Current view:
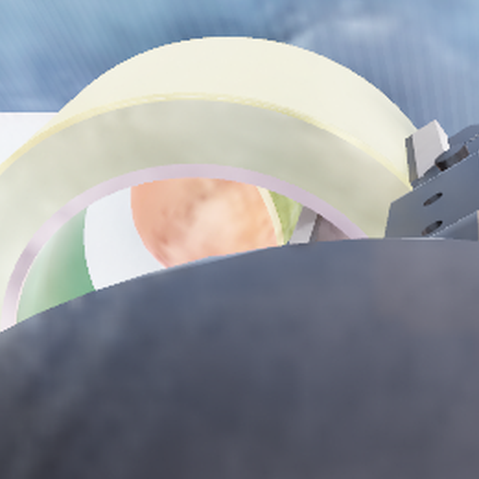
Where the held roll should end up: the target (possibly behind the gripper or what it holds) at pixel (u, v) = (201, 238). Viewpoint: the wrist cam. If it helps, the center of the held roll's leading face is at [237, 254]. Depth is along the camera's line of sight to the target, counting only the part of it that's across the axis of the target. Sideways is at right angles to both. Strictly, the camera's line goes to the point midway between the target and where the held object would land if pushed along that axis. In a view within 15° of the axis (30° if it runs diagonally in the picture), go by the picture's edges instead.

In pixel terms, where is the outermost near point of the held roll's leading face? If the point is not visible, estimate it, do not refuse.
[326, 57]
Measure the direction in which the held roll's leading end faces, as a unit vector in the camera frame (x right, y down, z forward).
[0.06, -0.41, 0.91]
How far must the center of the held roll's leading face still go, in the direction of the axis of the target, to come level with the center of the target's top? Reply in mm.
7.4 mm
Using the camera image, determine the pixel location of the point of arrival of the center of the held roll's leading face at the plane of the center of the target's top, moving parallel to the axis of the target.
[242, 240]
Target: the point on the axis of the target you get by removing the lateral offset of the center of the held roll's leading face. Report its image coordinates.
[194, 252]
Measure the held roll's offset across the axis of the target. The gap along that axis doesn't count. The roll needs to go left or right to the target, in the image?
Left
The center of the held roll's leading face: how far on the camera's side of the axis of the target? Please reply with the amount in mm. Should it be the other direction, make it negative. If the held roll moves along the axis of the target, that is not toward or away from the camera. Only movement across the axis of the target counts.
4.4
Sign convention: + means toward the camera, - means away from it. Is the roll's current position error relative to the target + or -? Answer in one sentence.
The error is +.
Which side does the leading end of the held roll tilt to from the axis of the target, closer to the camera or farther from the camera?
Farther
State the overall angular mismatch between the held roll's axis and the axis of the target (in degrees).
5 deg
